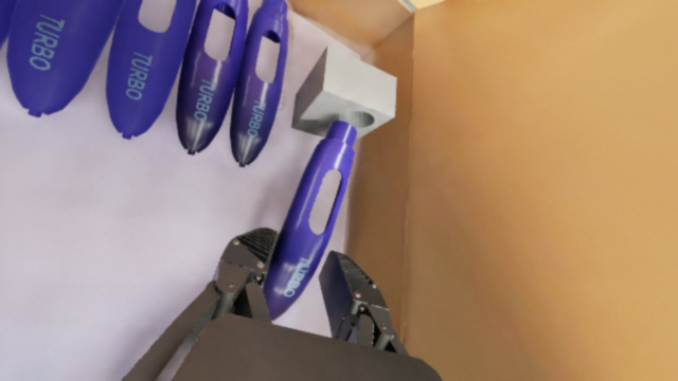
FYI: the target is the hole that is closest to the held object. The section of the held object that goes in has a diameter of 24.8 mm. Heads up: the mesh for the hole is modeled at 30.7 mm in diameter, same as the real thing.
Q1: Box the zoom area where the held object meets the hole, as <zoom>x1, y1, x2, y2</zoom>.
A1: <zoom>250, 90, 430, 270</zoom>
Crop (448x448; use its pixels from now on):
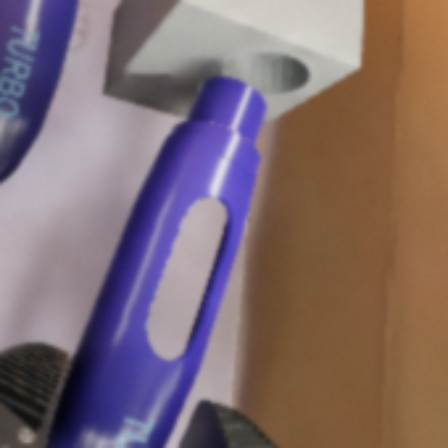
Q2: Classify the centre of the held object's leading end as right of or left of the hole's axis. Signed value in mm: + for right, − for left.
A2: -11
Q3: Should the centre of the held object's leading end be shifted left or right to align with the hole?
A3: right
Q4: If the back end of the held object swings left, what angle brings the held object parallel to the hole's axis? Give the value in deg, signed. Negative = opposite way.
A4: -14
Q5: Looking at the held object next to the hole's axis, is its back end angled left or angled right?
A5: left
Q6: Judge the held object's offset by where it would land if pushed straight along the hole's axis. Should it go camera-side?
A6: No.
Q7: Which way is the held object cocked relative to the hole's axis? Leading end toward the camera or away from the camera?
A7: away
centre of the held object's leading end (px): [233, 96]
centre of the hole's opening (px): [266, 74]
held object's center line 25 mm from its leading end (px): [210, 159]
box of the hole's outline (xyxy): [222, 51, 310, 94]
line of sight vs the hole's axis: 62 deg
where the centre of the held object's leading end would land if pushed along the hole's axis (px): [236, 67]
